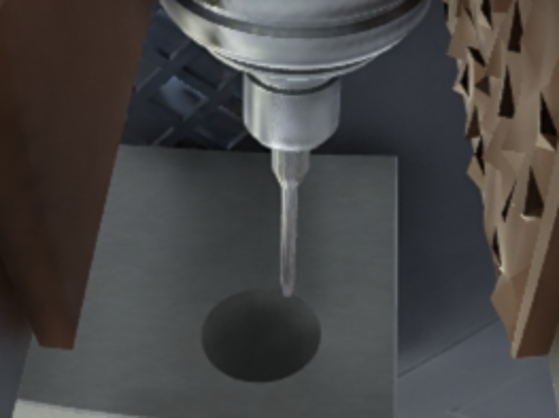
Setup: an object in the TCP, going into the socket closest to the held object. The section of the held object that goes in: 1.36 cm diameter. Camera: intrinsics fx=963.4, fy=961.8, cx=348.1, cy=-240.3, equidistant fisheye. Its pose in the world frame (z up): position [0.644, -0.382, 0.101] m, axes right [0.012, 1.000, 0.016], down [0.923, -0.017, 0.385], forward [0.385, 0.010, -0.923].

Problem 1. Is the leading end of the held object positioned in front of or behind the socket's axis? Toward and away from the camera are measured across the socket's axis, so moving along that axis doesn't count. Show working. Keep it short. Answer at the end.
Leading end at (287, 295), socket at (261, 334)
Gap along the axis ≈ 6.3 mm
Pushed straight in, it lands at (290, 323)
Its miss has a component of 7.5 px away from the viewer
Scale that way ≈ 6.58 px/mm
Offset = 7.5 / 6.58 = 1.1 mm
Answer: behind
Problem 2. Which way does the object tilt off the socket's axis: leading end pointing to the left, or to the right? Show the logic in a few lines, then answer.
Leading end at (287, 295)
30 mm back along its center line: (292, 99)
If it were straight, that would be at (270, 116)
The difference has a component of 23.7 px to the right
At about 10.32 px/mm, that's 23.7 / 10.32 = 2.3 mm
Its tail end leans asin(2.3 / 30) = 4° that way, so its leading end points to the left
Answer: left
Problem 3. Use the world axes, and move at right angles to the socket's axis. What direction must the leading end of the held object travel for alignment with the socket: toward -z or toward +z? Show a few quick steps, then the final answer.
Move to the right ≈ -3.6 mm, along [0.00, 0.99, -0.13]
Move away from the viewer ≈ -1.1 mm, along [0.00, -0.13, -0.99]
z: -3.6 × -0.13 + -1.1 × -0.99 = 1.6 mm
Answer: +z
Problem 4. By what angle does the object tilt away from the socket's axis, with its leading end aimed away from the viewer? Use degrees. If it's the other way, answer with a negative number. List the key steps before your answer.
Leading end at (287, 295)
30 mm back along its center line: (292, 99)
If it were straight, that would be at (270, 116)
The difference has a component of 16.0 px away from the viewer
At about 6.93 px/mm, that's 16.0 / 6.93 = 2.3 mm
Its tail end leans asin(2.3 / 30) = 4° that way, so its leading end points toward the viewer
Answer: -4
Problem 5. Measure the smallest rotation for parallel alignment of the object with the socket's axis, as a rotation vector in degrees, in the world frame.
[0, 5, 4]
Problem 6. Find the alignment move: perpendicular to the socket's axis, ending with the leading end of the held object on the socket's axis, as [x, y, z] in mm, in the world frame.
[0.0, -3.4, 1.6]
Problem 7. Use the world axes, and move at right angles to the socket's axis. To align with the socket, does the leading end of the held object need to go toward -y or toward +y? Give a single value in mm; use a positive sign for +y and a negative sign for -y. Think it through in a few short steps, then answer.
Move to the right ≈ -3.6 mm, along [0.00, 0.99, -0.13]
Move away from the viewer ≈ -1.1 mm, along [0.00, -0.13, -0.99]
y: -3.6 × 0.99 + -1.1 × -0.13 = -3.4 mm
Answer: -3.4
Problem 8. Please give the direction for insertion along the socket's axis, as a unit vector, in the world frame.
[1.00, 0.00, 0.00]
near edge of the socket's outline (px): (266, 382)
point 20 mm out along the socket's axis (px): (247, 233)
